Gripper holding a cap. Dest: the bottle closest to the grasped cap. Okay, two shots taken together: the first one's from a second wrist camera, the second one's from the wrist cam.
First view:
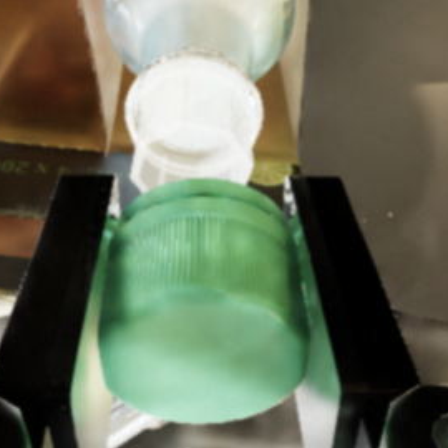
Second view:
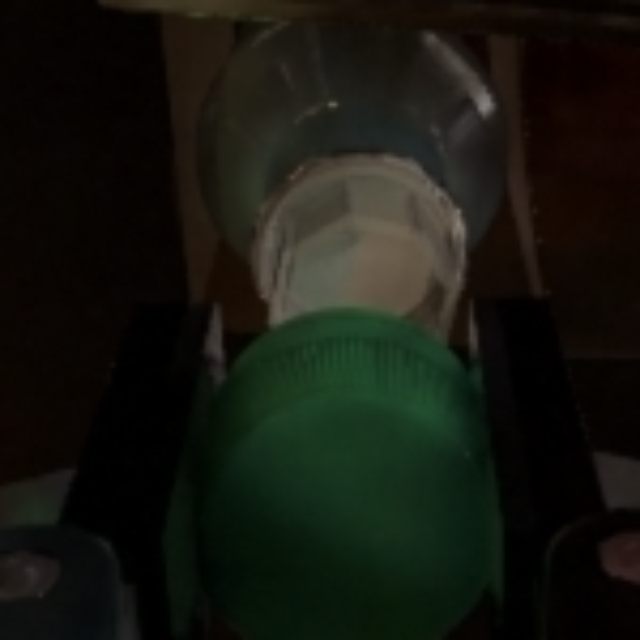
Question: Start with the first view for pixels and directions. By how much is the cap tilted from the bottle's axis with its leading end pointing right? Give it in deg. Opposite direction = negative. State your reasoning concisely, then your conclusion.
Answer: Leading end at (202, 248)
10 mm back along its center line: (202, 305)
If it were straight, that would be at (200, 305)
The difference has a component of 2.0 px right
At about 8.13 px/mm, that's 2.0 / 8.13 = 0.2 mm
Its back end leans asin(0.2 / 10) = 1° that way, so its leading end points left
Final answer: -1
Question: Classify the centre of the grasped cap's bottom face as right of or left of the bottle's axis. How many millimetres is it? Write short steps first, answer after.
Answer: Leading end at (202, 248), bottle at (191, 171)
Gap along the axis ≈ 22.5 mm
Pushed straight on, it lands at (204, 152)
Its miss has a component of 12.5 px right
Scale that way ≈ 6.01 px/mm
Offset = 12.5 / 6.01 = 2.1 mm
Final answer: 2.1 mm right
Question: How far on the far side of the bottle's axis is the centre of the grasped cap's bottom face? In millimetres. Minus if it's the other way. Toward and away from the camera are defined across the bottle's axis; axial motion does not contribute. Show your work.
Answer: The first view: leading end at (202, 248), bottle at (191, 171)
The second view: leading end at (347, 432), bottle at (364, 306)
Let g be the gap along the axis, d the offset away from the first view's camera, and s the offset to the right in the first view
s ≈ 2.1 mm
In the first view it looks 10.4 mm out along the axis: 0.6 g + 0.8 d - 0.01 s = 10.4
In the second view it looks 11.5 mm out along the axis: 0.35 g - 0.94 d - 0.06 s = 11.5
Solving: g = 22.6 mm, d = -3.9 mm
Final answer: -3.9
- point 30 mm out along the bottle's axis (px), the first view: (184, 310)
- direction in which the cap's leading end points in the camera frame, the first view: [-0.03, -0.62, 0.79]
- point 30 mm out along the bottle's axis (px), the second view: (373, 427)
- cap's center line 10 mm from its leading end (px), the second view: (346, 484)
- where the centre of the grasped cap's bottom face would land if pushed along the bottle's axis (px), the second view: (345, 341)
